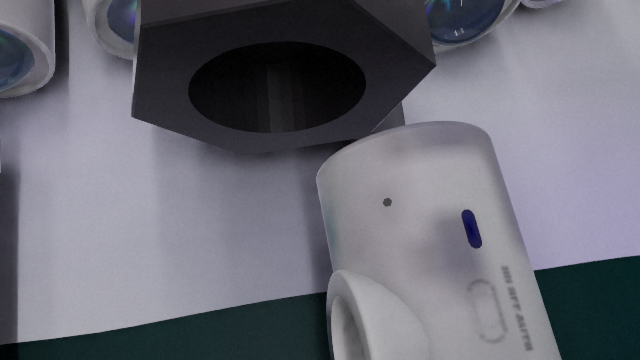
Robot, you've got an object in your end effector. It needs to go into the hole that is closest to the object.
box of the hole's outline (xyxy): [188, 41, 365, 133]
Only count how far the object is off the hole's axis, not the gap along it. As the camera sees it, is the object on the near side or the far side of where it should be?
the far side
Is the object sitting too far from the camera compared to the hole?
Yes
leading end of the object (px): (401, 160)
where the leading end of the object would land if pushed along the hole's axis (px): (390, 92)
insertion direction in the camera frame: [-0.09, -0.93, 0.35]
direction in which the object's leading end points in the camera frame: [-0.17, -0.92, 0.35]
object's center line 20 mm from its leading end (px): (418, 230)
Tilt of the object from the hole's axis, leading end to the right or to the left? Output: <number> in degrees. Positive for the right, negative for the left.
-5
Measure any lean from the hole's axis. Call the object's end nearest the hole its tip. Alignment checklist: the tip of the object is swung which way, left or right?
left
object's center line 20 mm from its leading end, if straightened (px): (412, 231)
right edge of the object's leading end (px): (487, 143)
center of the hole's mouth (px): (278, 93)
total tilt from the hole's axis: 5°
